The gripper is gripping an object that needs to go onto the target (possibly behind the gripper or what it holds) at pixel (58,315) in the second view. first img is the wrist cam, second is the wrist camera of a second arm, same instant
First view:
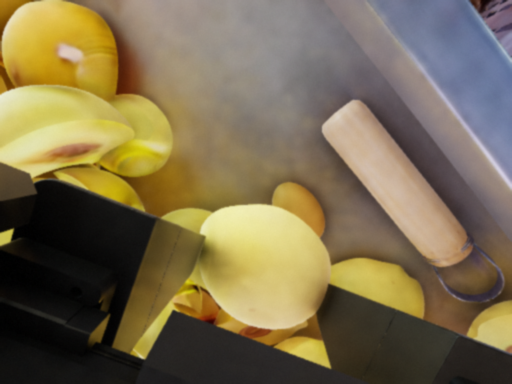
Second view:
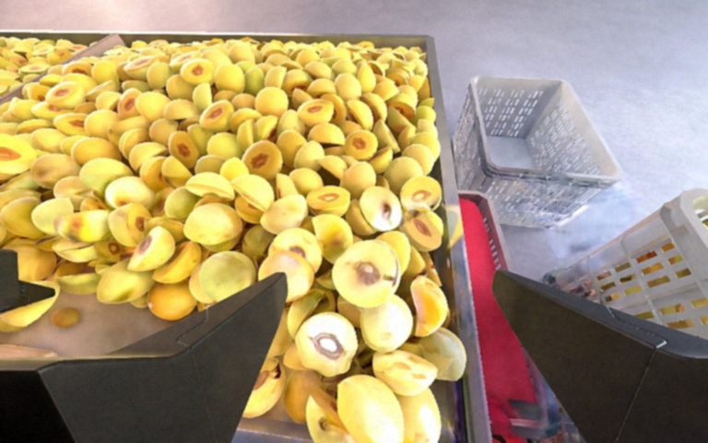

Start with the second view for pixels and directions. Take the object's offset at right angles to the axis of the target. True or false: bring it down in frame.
True

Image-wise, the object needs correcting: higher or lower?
Lower

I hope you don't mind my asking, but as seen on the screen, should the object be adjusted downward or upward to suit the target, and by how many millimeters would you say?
Downward, 8.9 mm

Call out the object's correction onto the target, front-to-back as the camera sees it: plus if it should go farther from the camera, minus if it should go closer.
+1.0 mm

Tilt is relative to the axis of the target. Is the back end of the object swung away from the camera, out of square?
Yes

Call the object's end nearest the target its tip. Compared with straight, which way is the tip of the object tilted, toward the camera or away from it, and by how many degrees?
Toward the camera, 14°

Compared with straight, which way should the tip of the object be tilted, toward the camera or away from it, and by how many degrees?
Away from the camera, 14°
